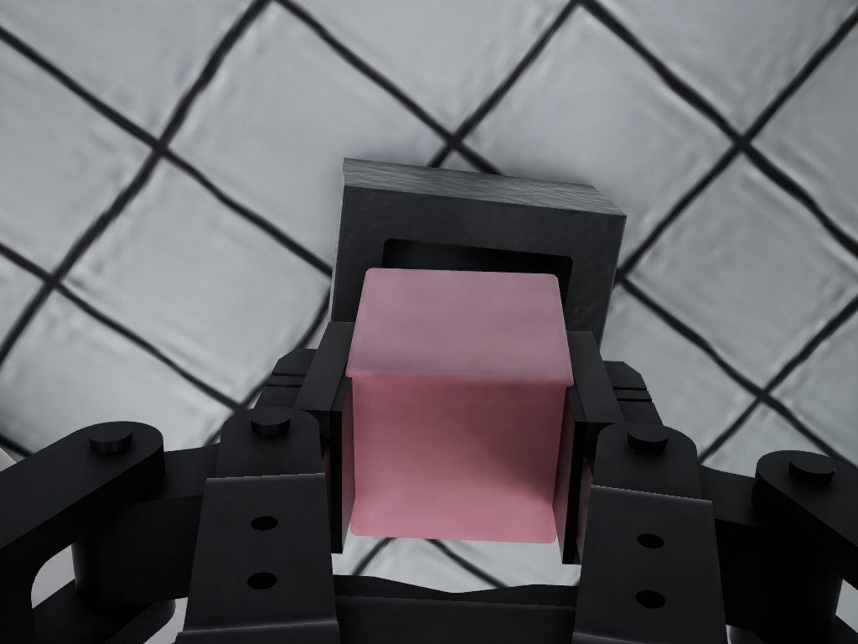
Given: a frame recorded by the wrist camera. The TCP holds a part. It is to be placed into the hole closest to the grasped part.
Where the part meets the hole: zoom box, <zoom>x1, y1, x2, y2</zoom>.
<zoom>270, 140, 660, 530</zoom>
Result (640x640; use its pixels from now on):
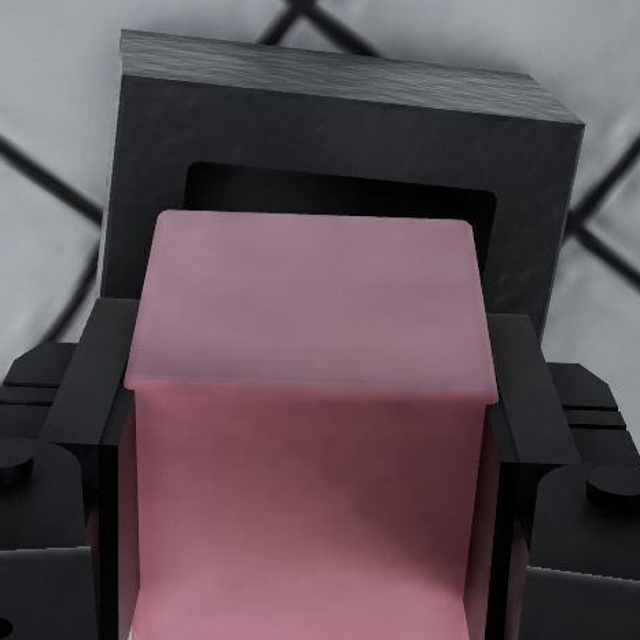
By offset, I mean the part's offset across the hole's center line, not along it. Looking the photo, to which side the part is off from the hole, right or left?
Left
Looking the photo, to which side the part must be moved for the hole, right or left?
Right
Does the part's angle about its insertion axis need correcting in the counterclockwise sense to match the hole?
No.
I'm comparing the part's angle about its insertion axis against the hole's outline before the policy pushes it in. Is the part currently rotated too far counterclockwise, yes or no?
Yes.
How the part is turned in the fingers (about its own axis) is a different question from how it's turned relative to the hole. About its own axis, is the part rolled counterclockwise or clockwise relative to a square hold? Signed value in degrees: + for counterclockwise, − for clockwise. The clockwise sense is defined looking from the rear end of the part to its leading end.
0
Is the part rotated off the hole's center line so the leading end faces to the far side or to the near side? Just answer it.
Near side
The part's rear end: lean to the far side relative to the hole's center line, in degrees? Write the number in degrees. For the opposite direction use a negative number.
8
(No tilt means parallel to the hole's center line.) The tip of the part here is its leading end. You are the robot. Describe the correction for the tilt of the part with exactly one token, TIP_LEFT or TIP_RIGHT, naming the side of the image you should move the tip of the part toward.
TIP_LEFT
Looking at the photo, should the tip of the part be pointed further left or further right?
It should be pointed further left.
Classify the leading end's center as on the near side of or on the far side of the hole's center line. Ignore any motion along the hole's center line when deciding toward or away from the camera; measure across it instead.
Near side
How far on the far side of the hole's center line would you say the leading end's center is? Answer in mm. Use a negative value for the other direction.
-3
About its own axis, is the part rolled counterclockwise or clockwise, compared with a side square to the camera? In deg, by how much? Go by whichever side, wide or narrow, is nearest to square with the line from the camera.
Clockwise, 1 degree
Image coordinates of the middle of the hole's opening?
[323, 319]
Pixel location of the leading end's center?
[309, 340]
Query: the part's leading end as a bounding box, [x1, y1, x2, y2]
[157, 205, 472, 463]
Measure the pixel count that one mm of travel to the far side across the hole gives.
7.9
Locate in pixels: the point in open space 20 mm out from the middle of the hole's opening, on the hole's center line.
[347, 388]
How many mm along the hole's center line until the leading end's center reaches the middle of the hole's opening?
12 mm
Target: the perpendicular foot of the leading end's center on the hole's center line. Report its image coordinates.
[336, 357]
